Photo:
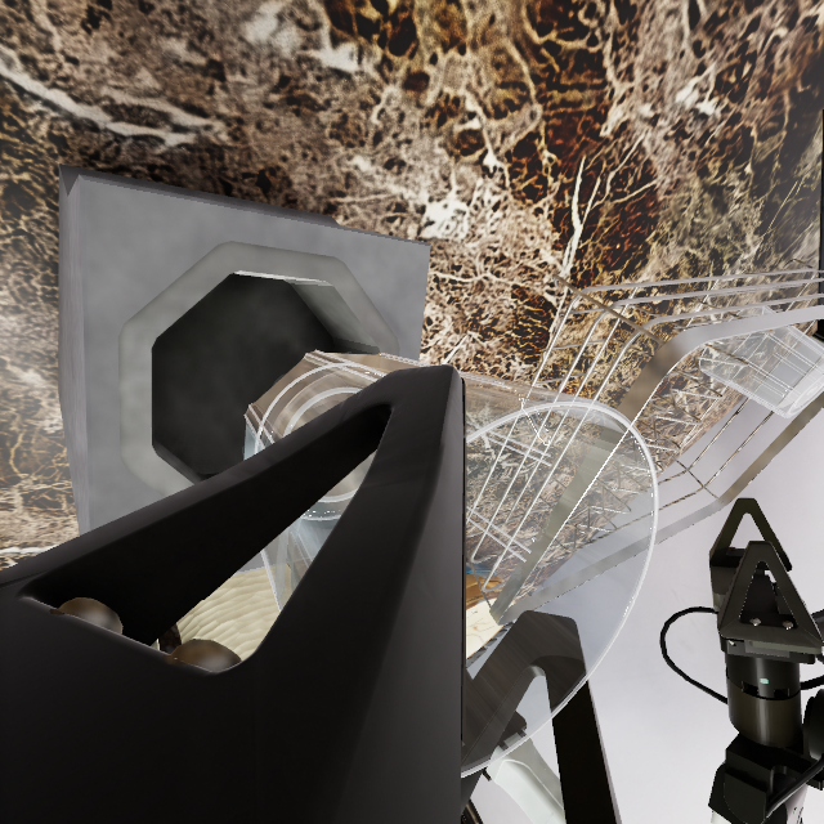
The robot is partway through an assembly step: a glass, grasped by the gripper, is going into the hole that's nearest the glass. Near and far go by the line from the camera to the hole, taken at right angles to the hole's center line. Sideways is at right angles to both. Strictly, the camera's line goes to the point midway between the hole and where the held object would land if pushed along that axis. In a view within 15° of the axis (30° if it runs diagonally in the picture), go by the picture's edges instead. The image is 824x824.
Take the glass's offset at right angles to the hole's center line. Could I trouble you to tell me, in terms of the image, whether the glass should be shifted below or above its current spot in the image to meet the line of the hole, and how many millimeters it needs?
Above, 5 mm
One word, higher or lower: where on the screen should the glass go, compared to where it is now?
higher
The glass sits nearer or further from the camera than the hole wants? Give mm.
Further, 25 mm.
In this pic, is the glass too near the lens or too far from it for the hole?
Too far
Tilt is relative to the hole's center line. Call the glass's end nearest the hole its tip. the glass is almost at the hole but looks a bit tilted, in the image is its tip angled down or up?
its tip is angled up.
